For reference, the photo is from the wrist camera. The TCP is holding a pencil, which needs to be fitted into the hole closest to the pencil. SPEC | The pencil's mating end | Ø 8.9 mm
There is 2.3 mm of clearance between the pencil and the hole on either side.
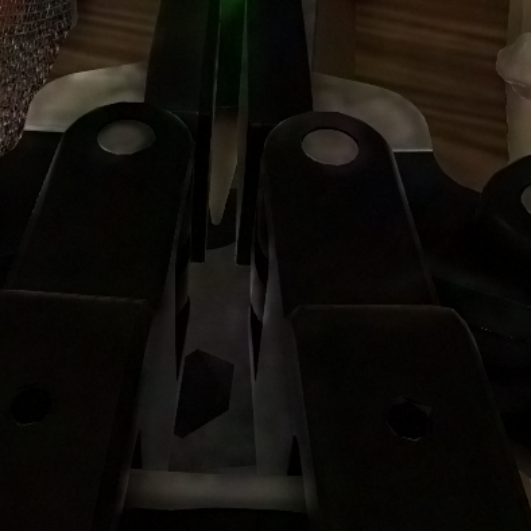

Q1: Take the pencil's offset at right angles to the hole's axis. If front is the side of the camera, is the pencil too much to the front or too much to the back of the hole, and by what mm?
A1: Too much to the front, 3.9 mm.
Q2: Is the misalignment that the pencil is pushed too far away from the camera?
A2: No
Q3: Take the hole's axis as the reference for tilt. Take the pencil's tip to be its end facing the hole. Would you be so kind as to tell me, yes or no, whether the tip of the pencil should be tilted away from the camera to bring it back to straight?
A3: No
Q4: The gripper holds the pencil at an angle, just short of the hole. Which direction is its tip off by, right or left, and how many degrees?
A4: Left, 22 degrees
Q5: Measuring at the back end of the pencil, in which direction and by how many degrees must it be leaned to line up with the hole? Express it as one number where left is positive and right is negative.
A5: +22°
